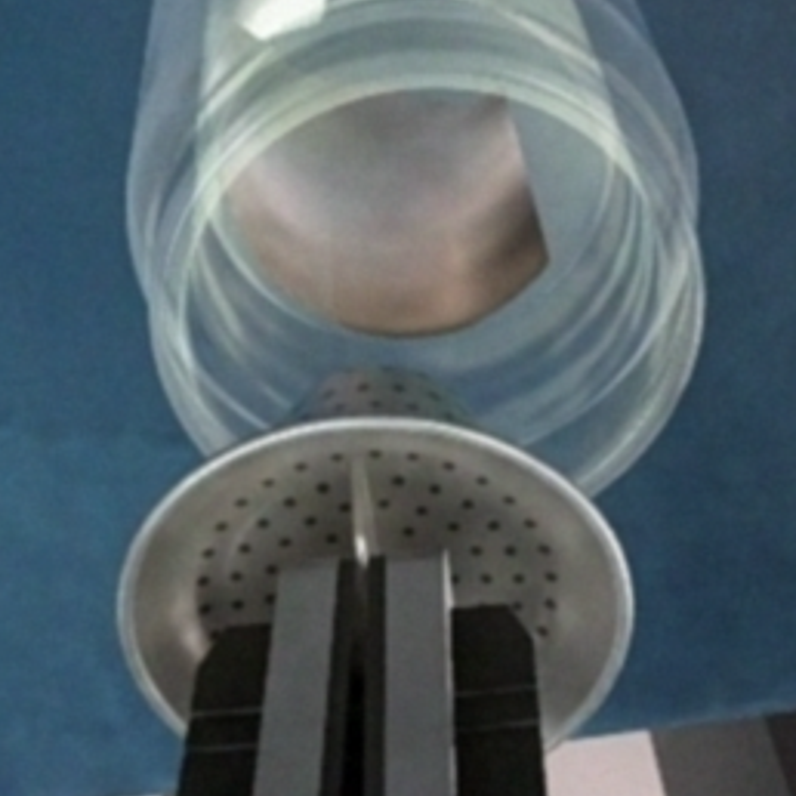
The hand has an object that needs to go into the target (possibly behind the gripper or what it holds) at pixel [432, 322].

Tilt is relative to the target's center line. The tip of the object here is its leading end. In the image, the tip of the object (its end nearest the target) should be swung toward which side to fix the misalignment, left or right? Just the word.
left
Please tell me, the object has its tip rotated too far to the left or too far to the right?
Too far to the right.
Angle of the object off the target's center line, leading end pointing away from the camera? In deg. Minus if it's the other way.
-5
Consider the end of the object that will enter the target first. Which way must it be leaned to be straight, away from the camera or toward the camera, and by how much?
Away from the camera, 5°
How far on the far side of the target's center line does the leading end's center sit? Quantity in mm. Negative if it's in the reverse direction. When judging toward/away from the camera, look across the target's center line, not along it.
12.2
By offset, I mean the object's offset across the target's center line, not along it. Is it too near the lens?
No
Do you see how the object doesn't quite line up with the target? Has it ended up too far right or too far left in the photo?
It's ended up too far left.
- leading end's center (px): (381, 447)
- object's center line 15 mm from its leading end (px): (379, 540)
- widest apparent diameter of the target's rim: 494 px
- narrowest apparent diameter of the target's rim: 436 px
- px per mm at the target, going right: 10.1
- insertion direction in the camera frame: [-0.12, -0.50, 0.86]
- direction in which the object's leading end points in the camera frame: [-0.06, -0.59, 0.81]
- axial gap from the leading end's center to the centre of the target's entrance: 2.6 mm
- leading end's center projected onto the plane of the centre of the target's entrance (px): (380, 434)
